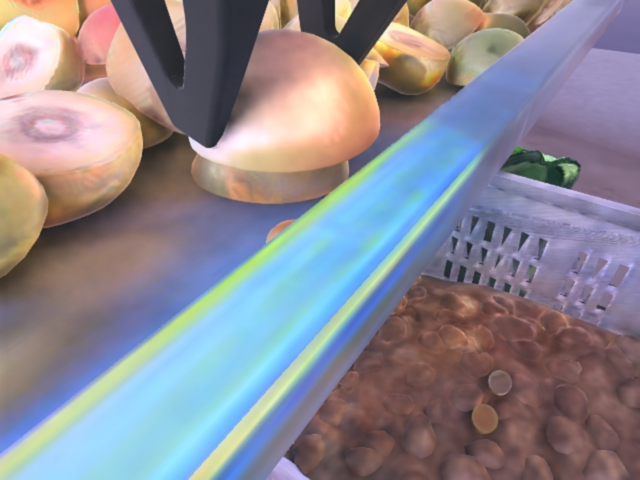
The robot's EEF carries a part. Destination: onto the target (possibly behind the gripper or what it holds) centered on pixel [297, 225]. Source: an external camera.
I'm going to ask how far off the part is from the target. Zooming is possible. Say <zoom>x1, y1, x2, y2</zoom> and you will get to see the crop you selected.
<zoom>110, 0, 420, 310</zoom>
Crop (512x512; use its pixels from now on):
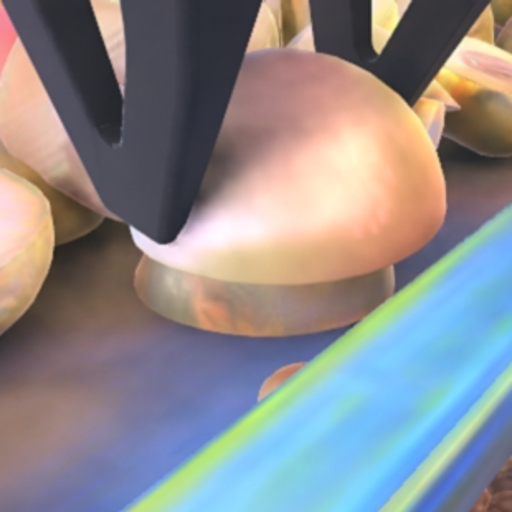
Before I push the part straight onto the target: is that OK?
Yes. It's lined up and straight, so guide it straight on.
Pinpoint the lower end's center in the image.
(289, 210)
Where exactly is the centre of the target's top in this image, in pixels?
(309, 371)
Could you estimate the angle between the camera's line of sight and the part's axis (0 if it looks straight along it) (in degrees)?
66.8 degrees
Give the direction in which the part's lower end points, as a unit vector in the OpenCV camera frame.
[0.02, 0.78, 0.63]
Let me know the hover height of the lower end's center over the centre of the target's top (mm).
36.3 mm
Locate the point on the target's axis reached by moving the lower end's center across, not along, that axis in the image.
(297, 211)
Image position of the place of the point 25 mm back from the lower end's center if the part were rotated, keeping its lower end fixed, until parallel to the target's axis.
(277, 59)
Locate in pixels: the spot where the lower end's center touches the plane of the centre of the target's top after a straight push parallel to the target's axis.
(303, 370)
